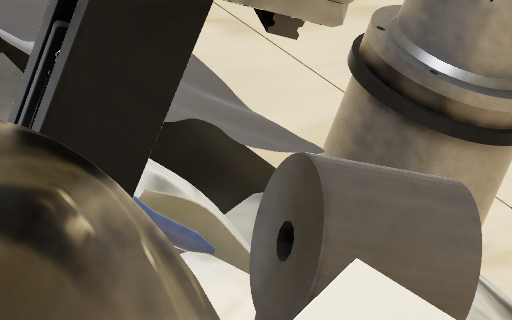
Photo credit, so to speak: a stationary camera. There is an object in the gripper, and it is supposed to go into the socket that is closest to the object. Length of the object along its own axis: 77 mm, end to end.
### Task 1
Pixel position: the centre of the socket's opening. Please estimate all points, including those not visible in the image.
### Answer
[285, 241]

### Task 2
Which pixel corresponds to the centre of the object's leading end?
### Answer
[213, 250]

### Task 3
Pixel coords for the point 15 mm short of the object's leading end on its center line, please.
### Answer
[166, 230]

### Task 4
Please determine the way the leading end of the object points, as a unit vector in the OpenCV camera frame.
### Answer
[0.80, 0.38, 0.46]

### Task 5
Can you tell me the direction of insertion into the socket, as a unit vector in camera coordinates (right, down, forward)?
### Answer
[0.91, 0.16, 0.37]

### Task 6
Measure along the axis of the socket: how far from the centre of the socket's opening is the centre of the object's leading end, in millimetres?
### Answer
21.6 mm

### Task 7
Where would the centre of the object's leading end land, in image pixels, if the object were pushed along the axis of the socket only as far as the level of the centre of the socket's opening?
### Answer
[286, 262]

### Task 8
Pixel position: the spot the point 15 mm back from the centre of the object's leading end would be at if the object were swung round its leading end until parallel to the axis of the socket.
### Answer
[160, 242]

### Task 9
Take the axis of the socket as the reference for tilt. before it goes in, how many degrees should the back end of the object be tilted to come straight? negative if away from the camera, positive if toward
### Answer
-7°

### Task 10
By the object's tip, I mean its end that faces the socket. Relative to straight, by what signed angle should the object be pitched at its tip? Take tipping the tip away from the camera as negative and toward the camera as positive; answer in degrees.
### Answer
+7°

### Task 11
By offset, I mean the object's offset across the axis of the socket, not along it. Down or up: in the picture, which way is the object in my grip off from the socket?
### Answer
down

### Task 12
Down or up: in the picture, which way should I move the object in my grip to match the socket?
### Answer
up

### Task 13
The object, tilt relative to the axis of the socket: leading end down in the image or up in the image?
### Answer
Down

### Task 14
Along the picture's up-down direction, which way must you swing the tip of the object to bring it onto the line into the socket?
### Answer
Upward

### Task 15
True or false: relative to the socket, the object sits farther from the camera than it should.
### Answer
False
